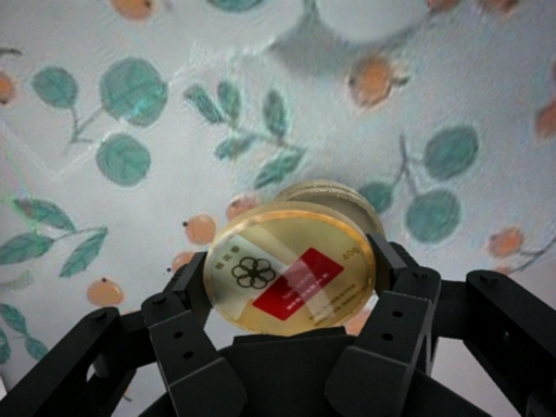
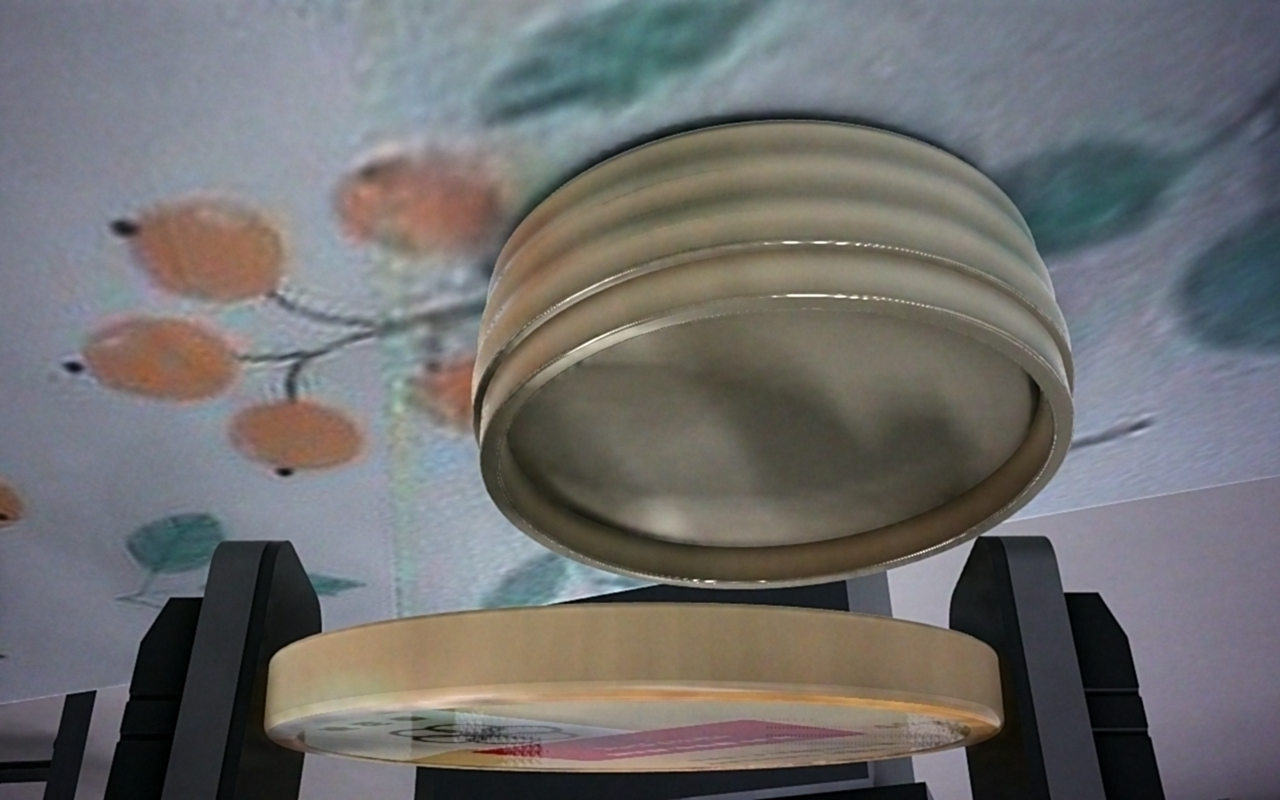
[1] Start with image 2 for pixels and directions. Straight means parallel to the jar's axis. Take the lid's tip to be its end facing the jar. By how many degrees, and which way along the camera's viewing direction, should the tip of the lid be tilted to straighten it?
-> 12° away from the camera
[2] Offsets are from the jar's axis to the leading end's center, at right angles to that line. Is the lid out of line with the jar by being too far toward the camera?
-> Yes
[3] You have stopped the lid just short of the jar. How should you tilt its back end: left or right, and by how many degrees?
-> Right, 2°
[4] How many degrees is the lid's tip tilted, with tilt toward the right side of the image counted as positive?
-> 2°
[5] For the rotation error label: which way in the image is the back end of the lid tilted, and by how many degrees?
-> Left, 2°
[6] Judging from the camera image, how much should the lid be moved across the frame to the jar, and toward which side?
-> 17.0 mm toward the right
